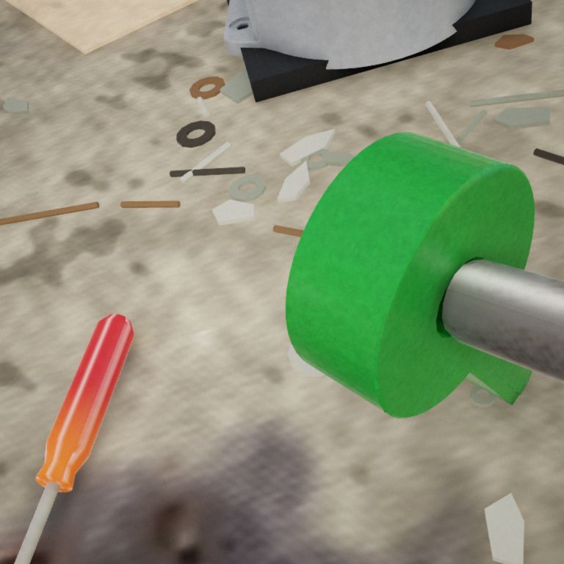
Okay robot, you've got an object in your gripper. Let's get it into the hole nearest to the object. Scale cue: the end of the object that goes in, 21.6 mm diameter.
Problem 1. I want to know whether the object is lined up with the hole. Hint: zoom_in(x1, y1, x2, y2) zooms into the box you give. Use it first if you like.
zoom_in(374, 190, 564, 380)
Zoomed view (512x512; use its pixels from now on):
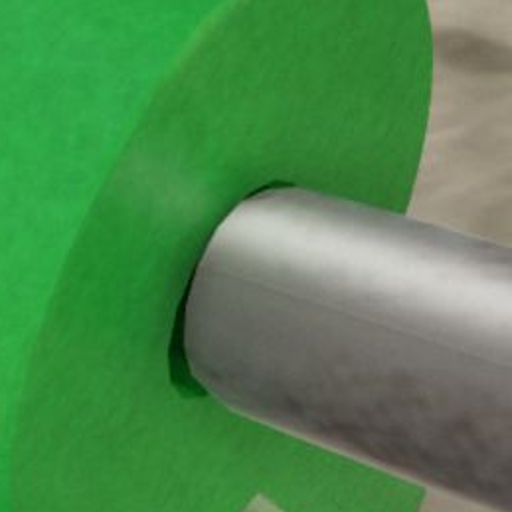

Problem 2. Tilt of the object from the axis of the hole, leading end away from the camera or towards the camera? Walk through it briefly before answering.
If it were straight, the object would be seen about 67° from end-on
It's seen about 60° from end-on
Its back end leans 67 - 60 = 7° towards the camera, so its leading end points away from the camera
Answer: Away

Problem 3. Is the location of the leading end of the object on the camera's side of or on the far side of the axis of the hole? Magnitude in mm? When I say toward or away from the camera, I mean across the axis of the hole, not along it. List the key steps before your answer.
Leading end at [247, 292], hole at [238, 291]
Gap along the axis ≈ 2.7 mm
Pushed straight in, it lands at [223, 280]
Its miss has a component of 18.6 px towards the camera
Scale that way ≈ 4.21 px/mm
Offset = 18.6 / 4.21 = 4.4 mm
Answer: Camera's side, 4.4 mm

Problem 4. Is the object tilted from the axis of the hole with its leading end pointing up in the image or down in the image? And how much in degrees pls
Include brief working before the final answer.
Leading end at [247, 292]
20 mm back along its center line: [443, 358]
If it were straight, that would be at [443, 384]
The difference has a component of 23.9 px up in the image
At about 11.54 px/mm, that's 23.9 / 11.54 = 2.1 mm
Its back end leans asin(2.1 / 20) = 6° that way, so its leading end points down in the image
Answer: Down, 6 degrees
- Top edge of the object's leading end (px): [288, 187]
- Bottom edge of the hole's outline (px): [185, 399]
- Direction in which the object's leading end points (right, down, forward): [-0.67, -0.27, 0.69]
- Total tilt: 9 degrees
